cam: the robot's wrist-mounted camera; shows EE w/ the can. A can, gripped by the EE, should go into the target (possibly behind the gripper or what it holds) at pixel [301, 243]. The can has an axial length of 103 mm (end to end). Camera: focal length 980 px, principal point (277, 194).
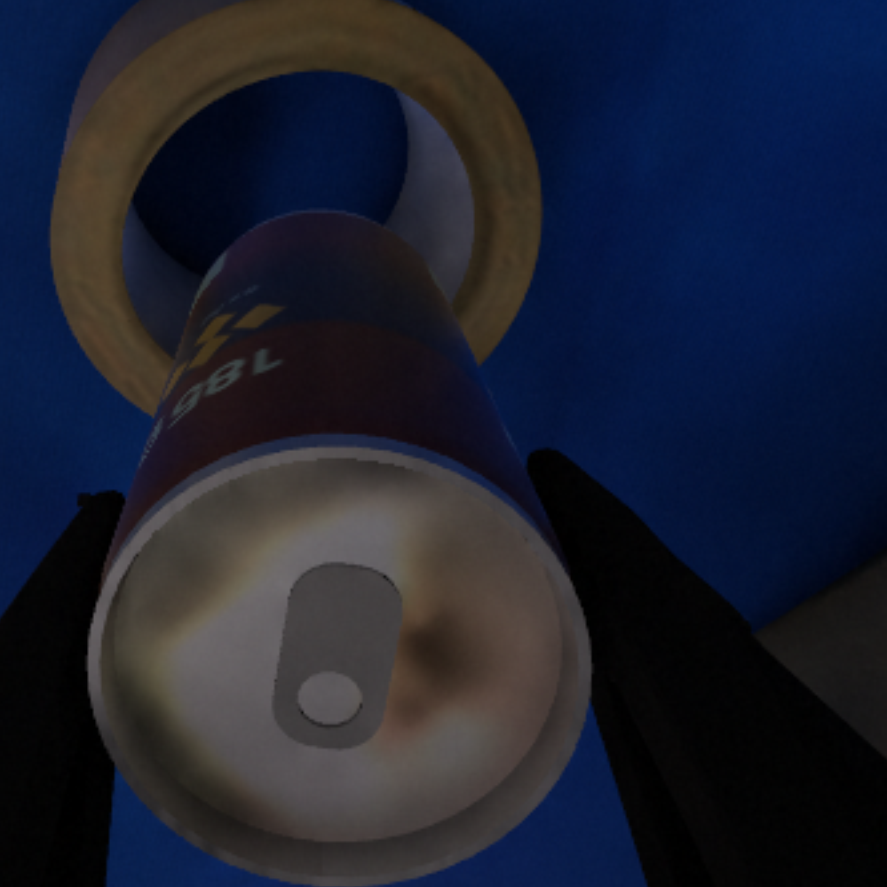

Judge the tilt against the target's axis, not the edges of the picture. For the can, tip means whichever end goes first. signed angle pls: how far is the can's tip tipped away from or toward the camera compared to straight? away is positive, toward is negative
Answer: +12°
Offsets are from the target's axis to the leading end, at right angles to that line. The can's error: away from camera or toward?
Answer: Away from the camera.
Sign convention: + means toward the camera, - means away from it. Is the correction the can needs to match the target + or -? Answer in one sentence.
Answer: The correction is +.
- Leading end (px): (320, 328)
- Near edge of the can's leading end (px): (279, 215)
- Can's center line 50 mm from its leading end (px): (325, 440)
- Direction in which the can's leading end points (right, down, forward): [0.03, -0.21, 0.98]
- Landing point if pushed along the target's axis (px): (306, 292)
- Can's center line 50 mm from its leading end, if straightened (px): (377, 484)
